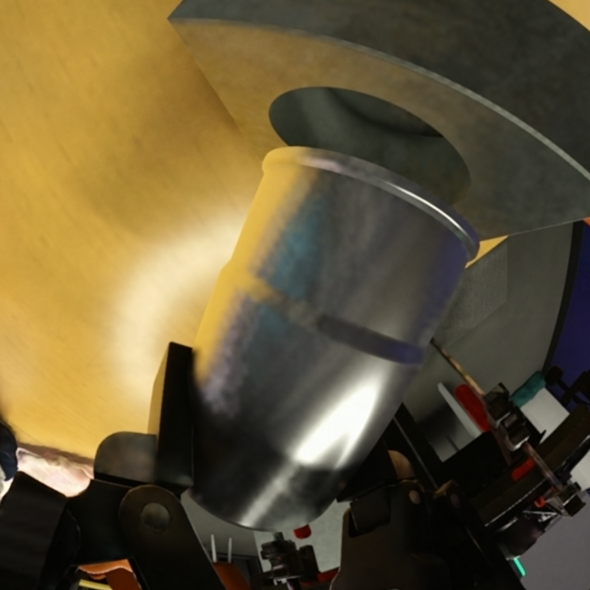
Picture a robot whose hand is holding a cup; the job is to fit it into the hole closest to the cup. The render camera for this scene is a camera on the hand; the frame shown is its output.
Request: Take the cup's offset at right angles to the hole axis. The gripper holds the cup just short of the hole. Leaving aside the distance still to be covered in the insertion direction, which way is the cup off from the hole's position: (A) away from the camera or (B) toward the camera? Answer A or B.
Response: B
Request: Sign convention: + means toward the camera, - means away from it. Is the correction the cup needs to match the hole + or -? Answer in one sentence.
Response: The correction is -.
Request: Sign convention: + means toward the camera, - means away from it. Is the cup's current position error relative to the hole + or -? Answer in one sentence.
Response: The error is +.
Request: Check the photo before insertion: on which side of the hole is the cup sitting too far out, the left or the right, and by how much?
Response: The right, 6 mm
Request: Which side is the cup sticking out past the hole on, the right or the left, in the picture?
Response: right
